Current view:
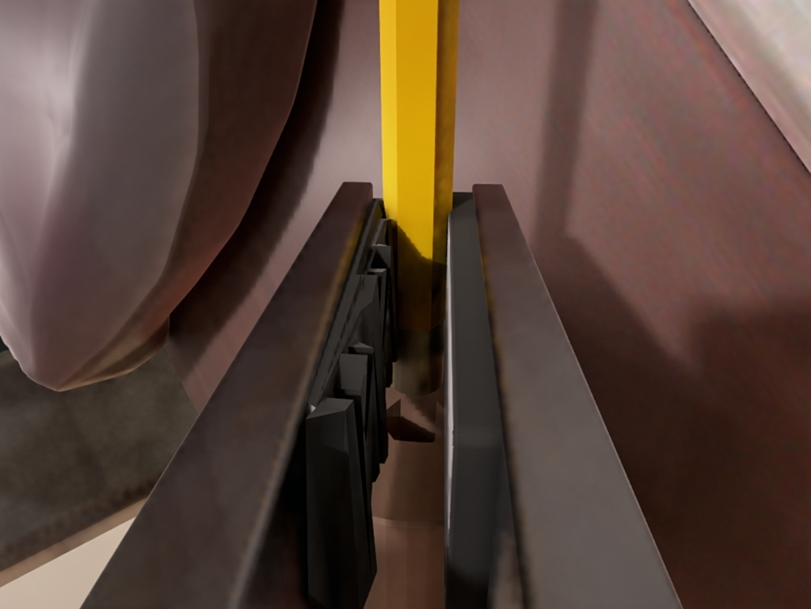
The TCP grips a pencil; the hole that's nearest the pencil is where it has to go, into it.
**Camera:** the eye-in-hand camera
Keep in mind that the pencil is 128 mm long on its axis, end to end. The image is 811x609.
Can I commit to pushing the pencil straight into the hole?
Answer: Yes. It's lined up and straight, so push it straight in.
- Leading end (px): (416, 379)
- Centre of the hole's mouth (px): (416, 419)
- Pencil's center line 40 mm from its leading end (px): (418, 65)
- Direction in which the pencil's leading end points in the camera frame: [0.00, 0.87, 0.49]
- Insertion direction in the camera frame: [-0.01, 0.88, 0.48]
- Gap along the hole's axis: 6.8 mm
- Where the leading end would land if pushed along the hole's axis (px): (415, 419)
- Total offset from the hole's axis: 0.1 mm
